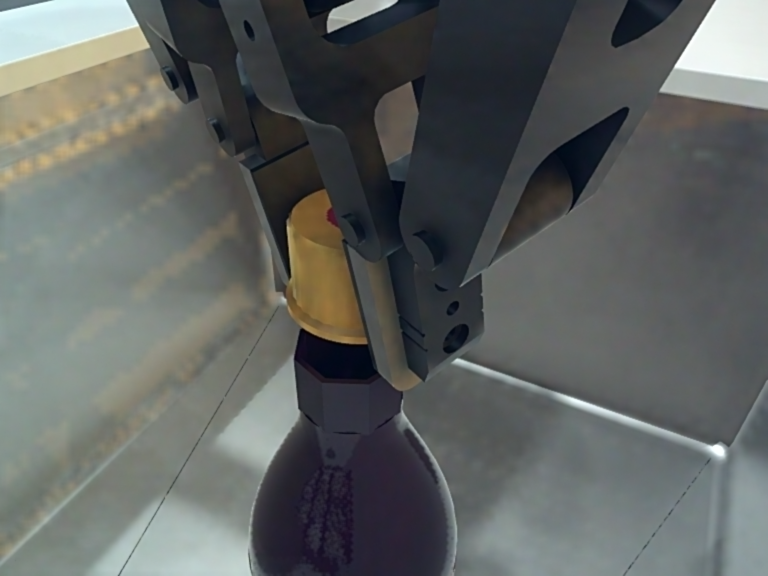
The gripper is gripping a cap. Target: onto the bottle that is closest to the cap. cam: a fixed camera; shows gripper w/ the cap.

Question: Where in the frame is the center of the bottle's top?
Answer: (349, 345)
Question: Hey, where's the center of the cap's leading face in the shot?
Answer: (362, 295)
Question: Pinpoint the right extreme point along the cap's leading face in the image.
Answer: (437, 293)
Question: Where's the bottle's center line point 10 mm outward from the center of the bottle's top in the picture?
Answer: (348, 311)
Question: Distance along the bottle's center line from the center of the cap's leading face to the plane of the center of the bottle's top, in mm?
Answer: 12.7 mm
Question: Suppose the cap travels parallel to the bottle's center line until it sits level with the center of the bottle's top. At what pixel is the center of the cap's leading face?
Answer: (362, 338)
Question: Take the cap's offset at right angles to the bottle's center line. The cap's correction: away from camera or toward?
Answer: Toward the camera.
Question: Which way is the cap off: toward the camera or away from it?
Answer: Away from the camera, 2.1 mm.
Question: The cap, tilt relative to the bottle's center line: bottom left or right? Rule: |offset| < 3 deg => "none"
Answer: none
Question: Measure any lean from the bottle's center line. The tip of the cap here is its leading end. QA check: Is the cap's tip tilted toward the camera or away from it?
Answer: The tip is tilted 1.5° toward the camera.
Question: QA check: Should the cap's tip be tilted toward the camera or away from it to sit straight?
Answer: The tip should be tilted 1.5° away from the camera.
